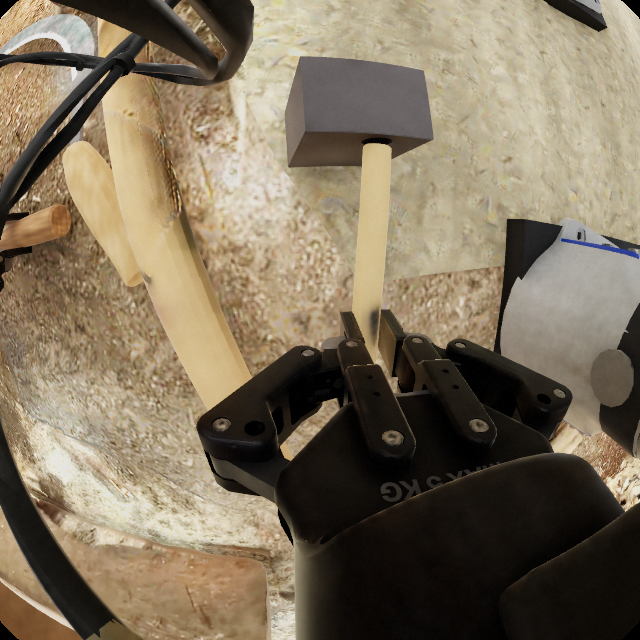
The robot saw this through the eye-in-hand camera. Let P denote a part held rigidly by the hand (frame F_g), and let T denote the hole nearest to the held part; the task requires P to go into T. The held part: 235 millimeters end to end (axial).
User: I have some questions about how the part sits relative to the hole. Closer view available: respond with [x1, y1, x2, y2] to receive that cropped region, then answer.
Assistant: [280, 80, 430, 230]
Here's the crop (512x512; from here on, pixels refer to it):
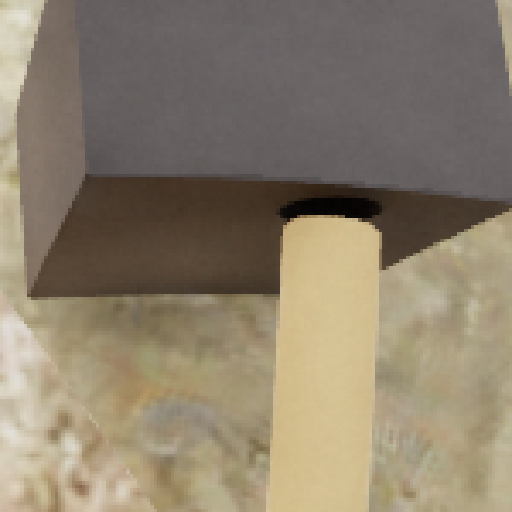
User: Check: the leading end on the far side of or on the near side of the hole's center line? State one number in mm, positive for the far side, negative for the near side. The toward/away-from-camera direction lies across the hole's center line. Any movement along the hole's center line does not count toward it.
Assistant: -3.7
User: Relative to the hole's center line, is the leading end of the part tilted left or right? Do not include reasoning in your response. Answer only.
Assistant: right
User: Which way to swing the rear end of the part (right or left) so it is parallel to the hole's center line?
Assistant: right
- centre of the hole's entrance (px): (330, 210)
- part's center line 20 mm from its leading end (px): (331, 355)
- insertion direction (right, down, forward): [-0.07, -0.95, -0.29]
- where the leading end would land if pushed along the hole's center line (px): (329, 204)
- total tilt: 7°
